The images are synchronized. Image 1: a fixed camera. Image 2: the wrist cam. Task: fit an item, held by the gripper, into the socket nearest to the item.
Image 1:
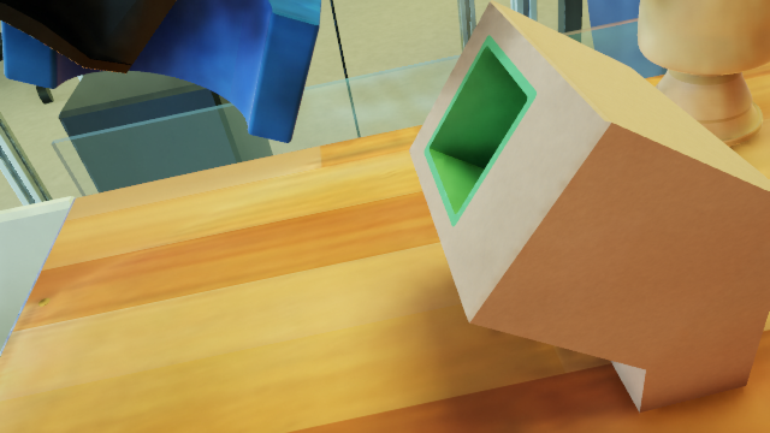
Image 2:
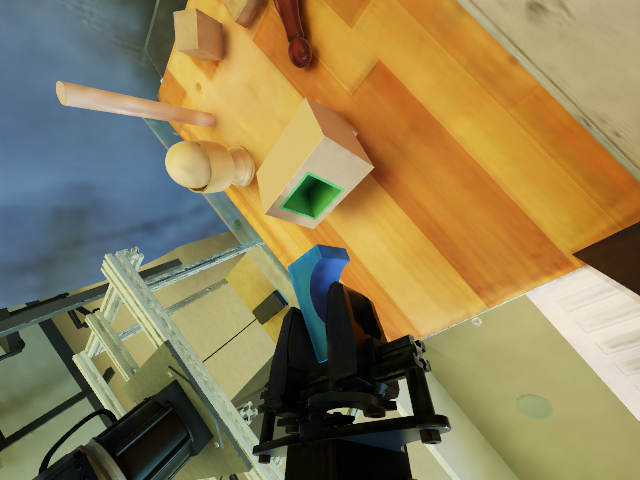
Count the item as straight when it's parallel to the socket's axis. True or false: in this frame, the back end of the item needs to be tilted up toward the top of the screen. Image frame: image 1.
True

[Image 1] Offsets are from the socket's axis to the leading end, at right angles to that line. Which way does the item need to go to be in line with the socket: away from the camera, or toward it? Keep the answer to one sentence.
It needs to go toward the camera.

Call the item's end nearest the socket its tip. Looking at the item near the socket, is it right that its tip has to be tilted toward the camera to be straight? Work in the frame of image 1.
No
